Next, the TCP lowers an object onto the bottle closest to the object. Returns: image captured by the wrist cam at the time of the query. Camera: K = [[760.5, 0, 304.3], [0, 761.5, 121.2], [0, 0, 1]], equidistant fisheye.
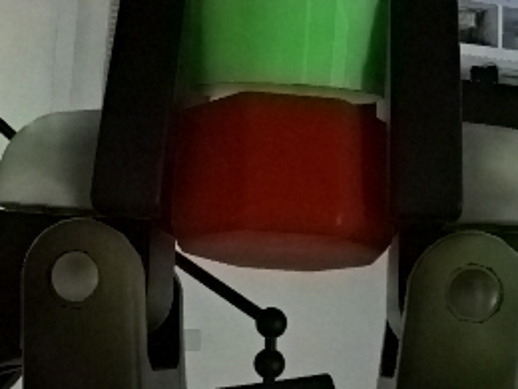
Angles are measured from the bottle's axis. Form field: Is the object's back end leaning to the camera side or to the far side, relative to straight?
The back end leans 18° to the camera side.

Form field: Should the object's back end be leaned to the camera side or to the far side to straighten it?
The back end should be leaned 18° to the far side.
